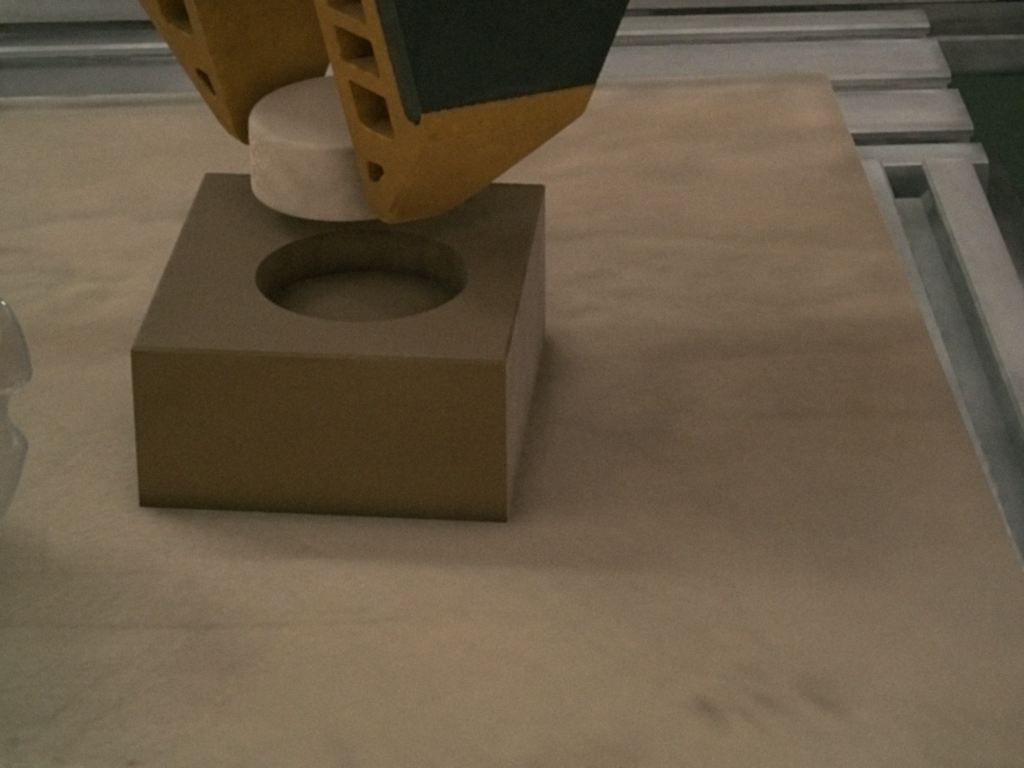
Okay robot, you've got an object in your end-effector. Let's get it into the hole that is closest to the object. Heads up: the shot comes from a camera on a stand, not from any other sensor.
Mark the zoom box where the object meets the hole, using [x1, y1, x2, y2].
[160, 50, 560, 450]
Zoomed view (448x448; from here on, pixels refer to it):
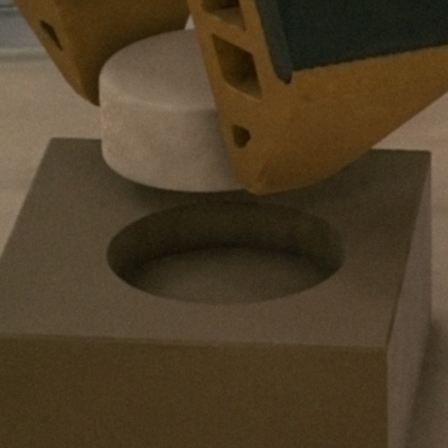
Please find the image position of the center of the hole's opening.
(226, 251)
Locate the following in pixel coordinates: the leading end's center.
(216, 145)
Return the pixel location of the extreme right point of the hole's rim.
(347, 248)
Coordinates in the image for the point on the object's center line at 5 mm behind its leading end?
(214, 116)
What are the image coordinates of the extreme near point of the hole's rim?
(228, 304)
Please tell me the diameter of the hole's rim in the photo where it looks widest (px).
241 px
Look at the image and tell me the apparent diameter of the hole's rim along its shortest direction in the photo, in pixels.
103 px
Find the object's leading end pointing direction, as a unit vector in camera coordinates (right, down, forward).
[0.04, 0.90, 0.44]
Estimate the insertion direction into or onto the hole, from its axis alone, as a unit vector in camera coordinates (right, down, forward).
[0.00, 0.89, 0.46]
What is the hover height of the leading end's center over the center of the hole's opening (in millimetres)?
5.8 mm
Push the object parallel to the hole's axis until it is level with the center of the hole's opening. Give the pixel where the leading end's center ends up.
(217, 179)
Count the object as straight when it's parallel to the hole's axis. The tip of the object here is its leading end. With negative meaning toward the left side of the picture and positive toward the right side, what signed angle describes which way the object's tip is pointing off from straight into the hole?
+2°
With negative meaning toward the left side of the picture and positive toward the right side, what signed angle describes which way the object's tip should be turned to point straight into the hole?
-2°
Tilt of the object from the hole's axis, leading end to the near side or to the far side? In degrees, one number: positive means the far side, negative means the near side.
-1
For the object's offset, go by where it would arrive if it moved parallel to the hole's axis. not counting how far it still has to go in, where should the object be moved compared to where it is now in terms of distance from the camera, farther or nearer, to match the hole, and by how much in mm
nearer, 26.7 mm
